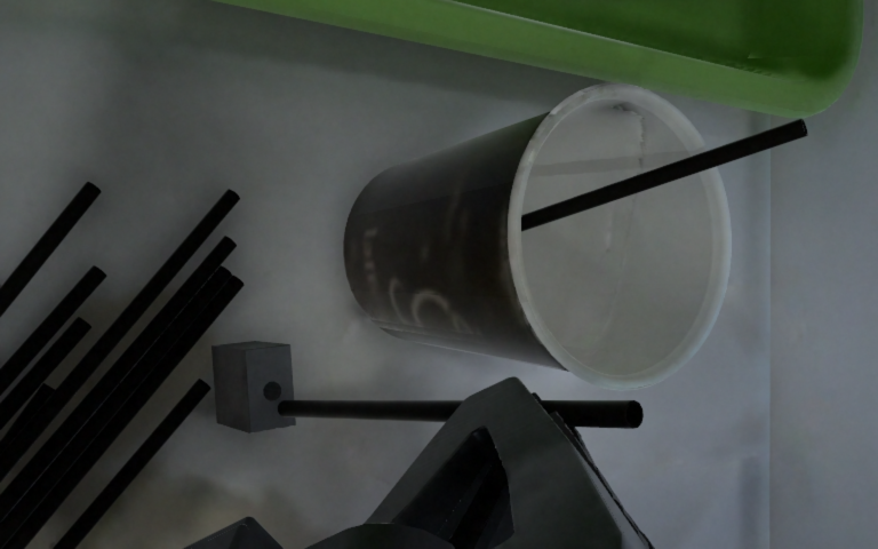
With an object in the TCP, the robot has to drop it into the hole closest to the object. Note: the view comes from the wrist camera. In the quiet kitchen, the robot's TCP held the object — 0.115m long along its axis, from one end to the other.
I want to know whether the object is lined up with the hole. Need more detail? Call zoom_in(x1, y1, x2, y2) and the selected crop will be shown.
zoom_in(230, 340, 350, 460)
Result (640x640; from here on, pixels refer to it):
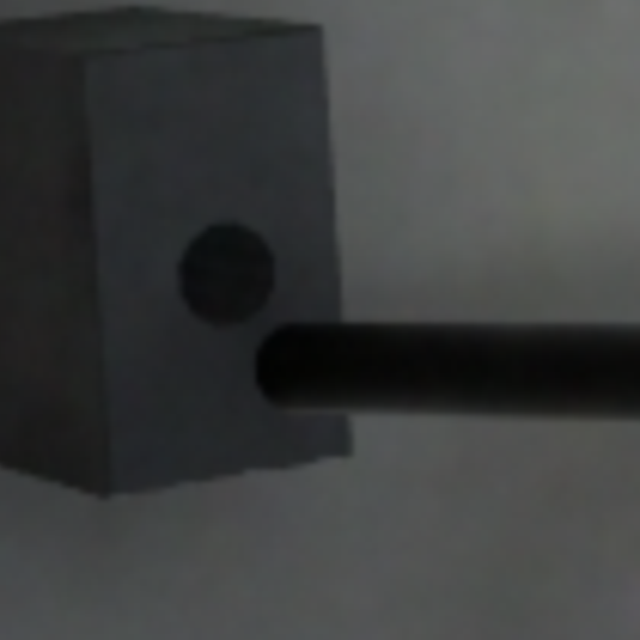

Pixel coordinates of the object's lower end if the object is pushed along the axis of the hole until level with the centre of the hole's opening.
(292, 366)

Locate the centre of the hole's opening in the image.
(226, 274)

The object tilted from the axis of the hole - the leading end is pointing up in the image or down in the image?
Down

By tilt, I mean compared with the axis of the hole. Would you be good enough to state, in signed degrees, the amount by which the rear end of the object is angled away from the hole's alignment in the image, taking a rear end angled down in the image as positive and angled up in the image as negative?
-6°

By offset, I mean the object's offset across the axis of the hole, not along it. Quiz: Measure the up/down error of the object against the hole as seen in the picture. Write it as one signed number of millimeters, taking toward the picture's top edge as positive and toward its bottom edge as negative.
-4 mm

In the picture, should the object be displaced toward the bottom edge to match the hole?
No

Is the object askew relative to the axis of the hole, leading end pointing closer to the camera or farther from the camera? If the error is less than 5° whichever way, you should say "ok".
ok

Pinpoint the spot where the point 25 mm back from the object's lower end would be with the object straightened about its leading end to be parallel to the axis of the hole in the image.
(542, 425)

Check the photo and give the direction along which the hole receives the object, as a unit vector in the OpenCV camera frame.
[-0.56, 0.02, 0.83]

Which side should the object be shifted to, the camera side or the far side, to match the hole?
The camera side, 4 mm.

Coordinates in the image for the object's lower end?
(295, 367)

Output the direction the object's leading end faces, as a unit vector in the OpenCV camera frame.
[-0.59, 0.11, 0.80]

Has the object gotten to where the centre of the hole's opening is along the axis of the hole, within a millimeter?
Yes
